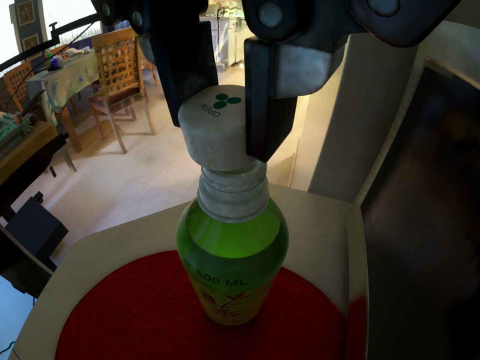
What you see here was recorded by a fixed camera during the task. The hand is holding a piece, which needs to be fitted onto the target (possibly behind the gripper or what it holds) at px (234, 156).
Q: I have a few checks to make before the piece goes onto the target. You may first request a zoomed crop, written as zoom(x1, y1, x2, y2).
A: zoom(160, 70, 300, 210)
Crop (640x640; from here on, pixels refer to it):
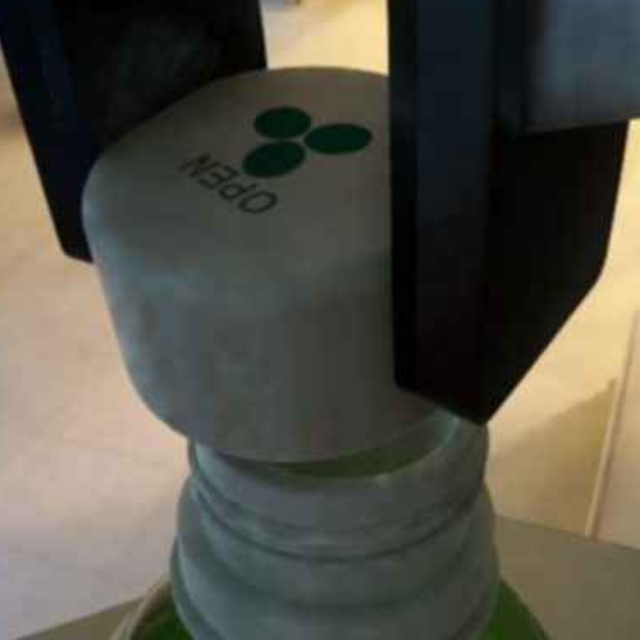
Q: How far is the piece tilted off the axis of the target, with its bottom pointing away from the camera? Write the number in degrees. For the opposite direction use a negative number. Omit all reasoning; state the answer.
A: 8.8
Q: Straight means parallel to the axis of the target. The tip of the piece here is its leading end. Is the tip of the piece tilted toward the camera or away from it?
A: away
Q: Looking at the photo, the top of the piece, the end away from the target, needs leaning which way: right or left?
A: right
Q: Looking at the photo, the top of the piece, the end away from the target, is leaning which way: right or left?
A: left
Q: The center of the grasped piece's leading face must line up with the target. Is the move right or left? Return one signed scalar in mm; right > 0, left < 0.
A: 2.9
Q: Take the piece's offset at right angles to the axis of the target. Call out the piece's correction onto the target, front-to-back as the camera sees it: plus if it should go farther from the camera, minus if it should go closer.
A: -1.9 mm
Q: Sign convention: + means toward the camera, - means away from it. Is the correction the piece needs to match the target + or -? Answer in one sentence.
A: The correction is +.
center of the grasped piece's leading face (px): (304,329)
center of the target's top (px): (338,395)
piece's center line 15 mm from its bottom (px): (285,180)
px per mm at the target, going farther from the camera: 7.2
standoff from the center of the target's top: 5.4 mm
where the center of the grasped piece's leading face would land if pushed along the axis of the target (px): (304,381)
